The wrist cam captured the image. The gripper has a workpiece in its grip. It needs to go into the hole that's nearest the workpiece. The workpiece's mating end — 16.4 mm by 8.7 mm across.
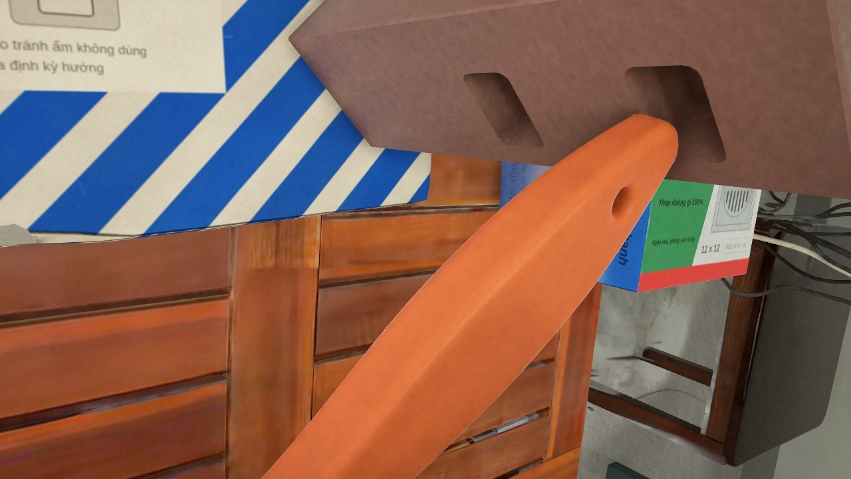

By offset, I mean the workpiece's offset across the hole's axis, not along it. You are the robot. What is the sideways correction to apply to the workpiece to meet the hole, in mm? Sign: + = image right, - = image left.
+0.7 mm
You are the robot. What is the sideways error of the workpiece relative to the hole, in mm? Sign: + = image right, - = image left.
-0.7 mm
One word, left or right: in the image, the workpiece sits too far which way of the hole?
left
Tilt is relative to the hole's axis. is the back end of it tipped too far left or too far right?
left
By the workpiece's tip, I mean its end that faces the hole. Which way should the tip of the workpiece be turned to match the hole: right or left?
Left
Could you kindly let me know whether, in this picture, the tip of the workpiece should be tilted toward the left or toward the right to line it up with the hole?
The tip should be tilted toward the left.
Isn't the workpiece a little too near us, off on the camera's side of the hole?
No
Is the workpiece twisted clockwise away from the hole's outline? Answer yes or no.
Yes
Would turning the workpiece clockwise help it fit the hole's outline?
No.
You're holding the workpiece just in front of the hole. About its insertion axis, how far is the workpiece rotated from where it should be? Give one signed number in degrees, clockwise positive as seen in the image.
+10.3°
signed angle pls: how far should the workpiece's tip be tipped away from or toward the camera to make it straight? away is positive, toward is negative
+5.8°
